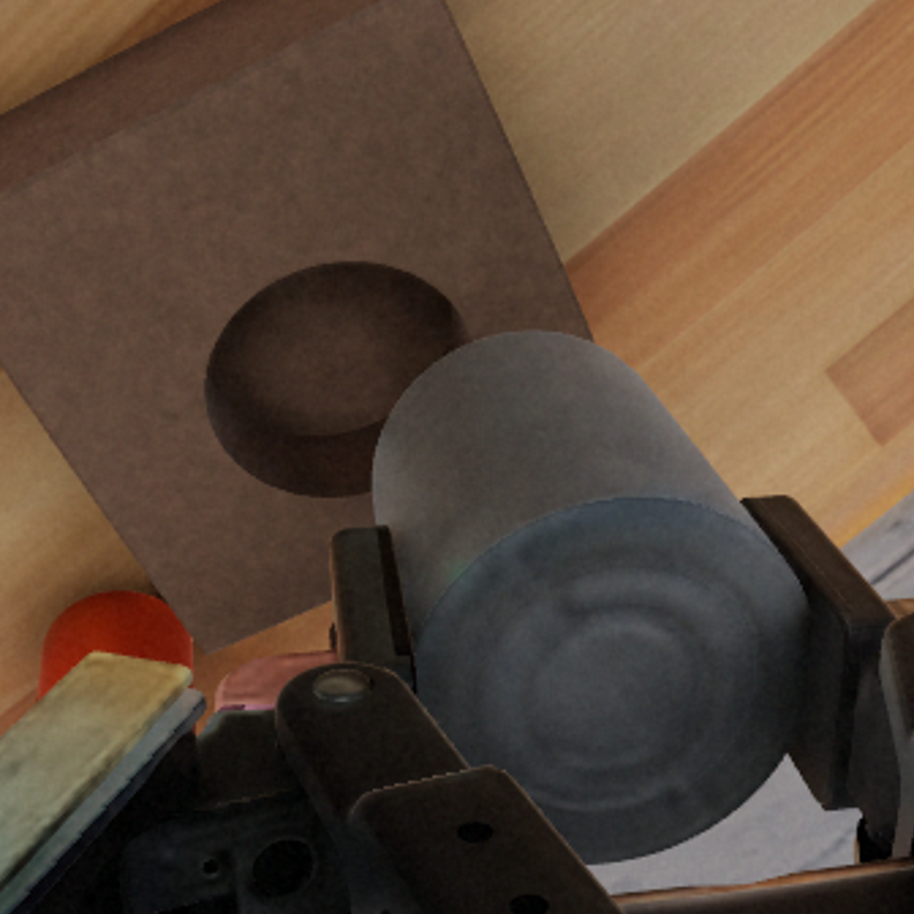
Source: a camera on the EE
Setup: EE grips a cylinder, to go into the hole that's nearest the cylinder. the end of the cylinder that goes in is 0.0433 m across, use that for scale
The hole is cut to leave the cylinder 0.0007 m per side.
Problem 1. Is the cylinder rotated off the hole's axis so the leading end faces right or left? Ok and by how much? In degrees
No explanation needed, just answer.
2° right
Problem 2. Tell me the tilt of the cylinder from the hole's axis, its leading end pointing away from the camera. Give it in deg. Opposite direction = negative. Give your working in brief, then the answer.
If it were straight, the cylinder would be seen about 38° from end-on
It's seen about 23° from end-on
Its tail end leans 38 - 23 = 15° closer to the camera, so its leading end points farther from the camera
=> 15
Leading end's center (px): (524, 477)
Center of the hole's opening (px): (342, 385)
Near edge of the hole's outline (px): (296, 271)
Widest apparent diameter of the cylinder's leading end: 305 px
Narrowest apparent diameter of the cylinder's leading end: 279 px
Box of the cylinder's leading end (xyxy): [371, 329, 672, 614]
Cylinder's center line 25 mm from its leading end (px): (555, 549)
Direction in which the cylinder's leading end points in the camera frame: [0.01, -0.25, 0.97]
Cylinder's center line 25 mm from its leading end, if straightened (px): (573, 588)
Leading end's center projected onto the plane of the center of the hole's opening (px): (465, 344)
